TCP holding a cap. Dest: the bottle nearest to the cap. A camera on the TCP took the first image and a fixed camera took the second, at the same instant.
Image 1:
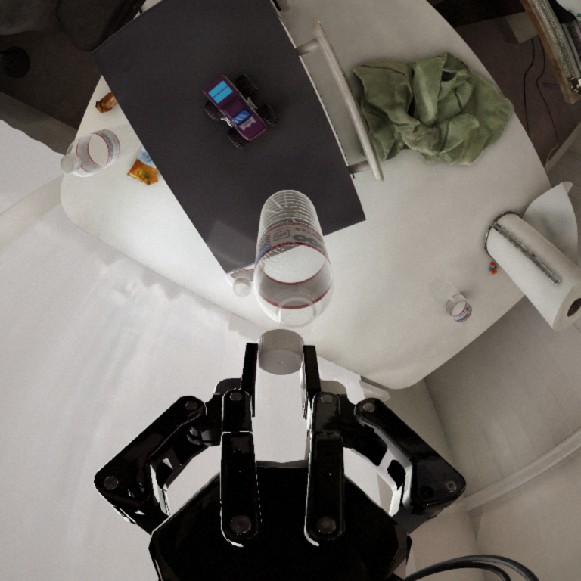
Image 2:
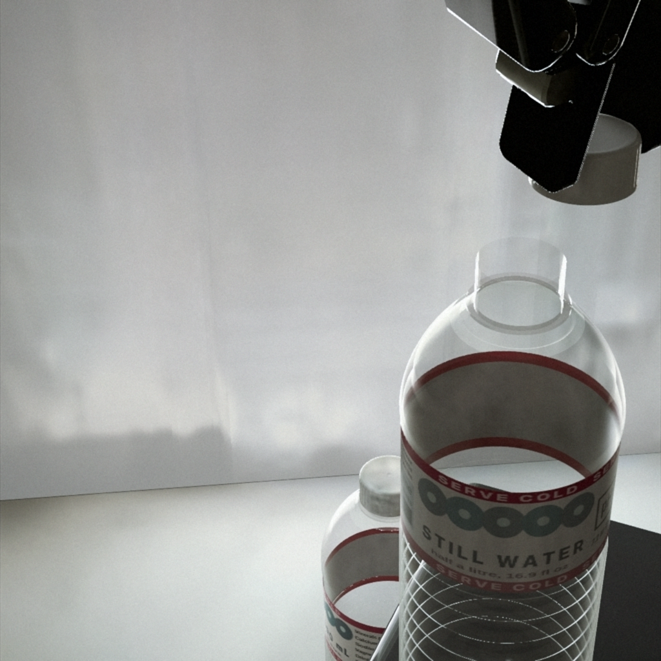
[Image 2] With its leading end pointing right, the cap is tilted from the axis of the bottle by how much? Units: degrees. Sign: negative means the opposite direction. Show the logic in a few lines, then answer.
Leading end at (583, 179)
10 mm back along its center line: (586, 143)
If it were straight, that would be at (587, 144)
The difference has a component of 1.0 px left
At about 4.07 px/mm, that's 1.0 / 4.07 = 0.2 mm
Its back end leans asin(0.2 / 10) = 1° that way, so its leading end points right
Answer: 1
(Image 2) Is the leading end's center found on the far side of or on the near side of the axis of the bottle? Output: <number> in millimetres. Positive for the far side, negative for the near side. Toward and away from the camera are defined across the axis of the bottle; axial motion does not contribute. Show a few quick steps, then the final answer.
Image 2: leading end at (583, 179), bottle at (518, 299)
Image 1: leading end at (280, 345), bottle at (296, 314)
Let g be the gap along the axis, d the offset away from image 2's camera, and s the offset to the right in image 2
s ≈ 13.9 mm
In image 2 it looks 31.7 mm out along the axis: 0.82 g + 0.57 d - 0.01 s = 31.7
In image 1 it looks -10.3 mm across the axis (right is positive): -0.83 d - 0.55 s = -10.3
Solving: g = 36.6 mm, d = 3.2 mm
Answer: 3.2
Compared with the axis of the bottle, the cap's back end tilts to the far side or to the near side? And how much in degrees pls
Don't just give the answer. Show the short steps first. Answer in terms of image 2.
Leading end at (583, 179)
10 mm back along its center line: (586, 143)
If it were straight, that would be at (587, 144)
The difference has a component of 0.7 px to the far side
At about 1.9 px/mm, that's 0.7 / 1.9 = 0.4 mm
Its back end leans asin(0.4 / 10) = 2° that way, so its leading end points to the near side
Answer: 2° to the far side
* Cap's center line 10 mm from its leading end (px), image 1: (280, 358)
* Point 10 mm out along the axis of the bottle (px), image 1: (296, 324)
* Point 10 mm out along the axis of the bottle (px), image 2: (520, 269)
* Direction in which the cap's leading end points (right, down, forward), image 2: [0.04, 0.83, 0.56]
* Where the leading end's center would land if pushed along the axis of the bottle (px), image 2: (570, 297)
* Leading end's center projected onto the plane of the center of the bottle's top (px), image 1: (279, 304)
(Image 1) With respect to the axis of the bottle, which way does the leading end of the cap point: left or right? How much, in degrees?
1° right
